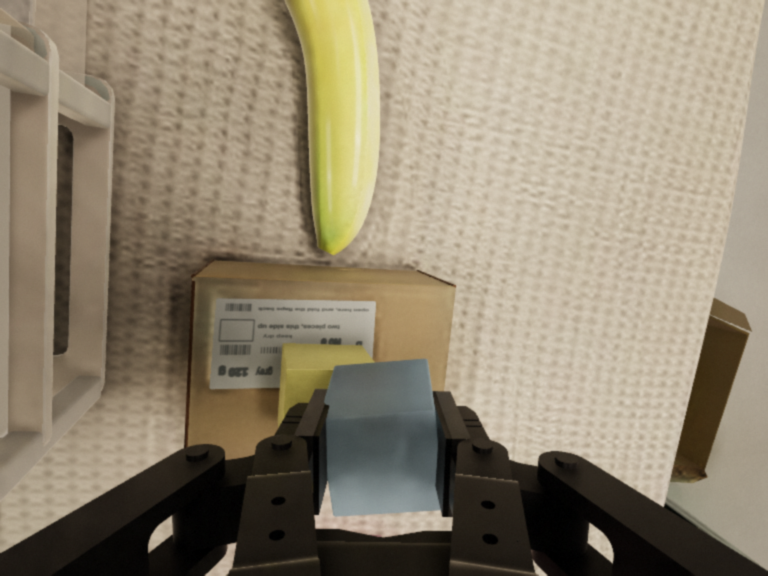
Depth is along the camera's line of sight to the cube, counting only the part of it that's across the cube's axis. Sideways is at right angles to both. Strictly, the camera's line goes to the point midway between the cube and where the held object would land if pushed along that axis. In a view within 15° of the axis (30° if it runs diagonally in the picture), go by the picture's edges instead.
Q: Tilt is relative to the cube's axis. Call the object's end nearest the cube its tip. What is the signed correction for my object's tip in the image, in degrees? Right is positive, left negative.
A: -16°

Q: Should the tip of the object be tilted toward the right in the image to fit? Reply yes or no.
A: no

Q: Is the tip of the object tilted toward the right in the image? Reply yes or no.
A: yes

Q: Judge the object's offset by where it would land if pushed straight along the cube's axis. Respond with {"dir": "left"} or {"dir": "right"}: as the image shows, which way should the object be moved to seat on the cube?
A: {"dir": "left"}

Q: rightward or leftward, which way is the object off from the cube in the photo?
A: rightward

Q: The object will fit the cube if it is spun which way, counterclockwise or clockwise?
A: clockwise

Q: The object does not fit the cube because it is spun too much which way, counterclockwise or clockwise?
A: counterclockwise

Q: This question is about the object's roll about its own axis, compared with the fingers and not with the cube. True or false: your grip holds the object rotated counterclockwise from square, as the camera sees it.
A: True
